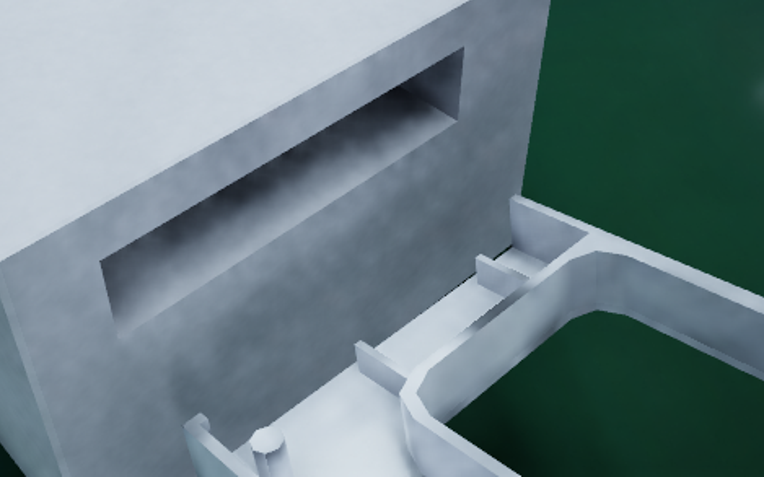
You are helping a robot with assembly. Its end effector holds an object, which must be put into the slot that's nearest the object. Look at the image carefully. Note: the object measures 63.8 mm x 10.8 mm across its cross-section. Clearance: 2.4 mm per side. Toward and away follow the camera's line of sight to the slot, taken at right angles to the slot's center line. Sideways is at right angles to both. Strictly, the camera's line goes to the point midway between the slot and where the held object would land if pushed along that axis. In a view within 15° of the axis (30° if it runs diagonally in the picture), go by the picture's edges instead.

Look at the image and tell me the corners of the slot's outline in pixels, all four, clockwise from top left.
[99, 261], [464, 45], [457, 121], [118, 339]

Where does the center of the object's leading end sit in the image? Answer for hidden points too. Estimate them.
[373, 325]

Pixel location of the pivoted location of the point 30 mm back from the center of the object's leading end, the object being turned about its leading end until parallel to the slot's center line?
[540, 462]

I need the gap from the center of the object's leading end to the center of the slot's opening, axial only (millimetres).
19.2 mm

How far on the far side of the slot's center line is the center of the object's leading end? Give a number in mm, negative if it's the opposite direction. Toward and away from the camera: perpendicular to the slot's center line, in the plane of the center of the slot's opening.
7.9

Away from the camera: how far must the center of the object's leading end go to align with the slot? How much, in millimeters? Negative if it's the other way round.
-7.9

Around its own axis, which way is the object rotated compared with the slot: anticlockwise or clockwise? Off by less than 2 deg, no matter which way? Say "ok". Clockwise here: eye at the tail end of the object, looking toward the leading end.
ok

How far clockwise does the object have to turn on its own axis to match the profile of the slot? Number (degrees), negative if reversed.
-1

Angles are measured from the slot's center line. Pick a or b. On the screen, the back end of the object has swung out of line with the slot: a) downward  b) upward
b

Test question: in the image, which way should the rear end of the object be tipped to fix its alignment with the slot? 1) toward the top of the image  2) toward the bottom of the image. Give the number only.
2

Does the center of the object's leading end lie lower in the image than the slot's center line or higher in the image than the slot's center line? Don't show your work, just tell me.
Lower

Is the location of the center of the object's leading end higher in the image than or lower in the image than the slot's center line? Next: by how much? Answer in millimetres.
Lower, 10.6 mm

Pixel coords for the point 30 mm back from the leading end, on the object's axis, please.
[541, 429]

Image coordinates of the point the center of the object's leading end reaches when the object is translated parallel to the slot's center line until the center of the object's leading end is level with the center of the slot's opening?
[285, 254]

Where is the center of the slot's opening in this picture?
[305, 180]

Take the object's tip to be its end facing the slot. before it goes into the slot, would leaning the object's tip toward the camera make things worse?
no

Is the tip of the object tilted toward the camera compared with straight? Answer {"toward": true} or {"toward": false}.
{"toward": false}

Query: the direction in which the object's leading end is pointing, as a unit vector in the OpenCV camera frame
[-0.65, -0.30, 0.70]
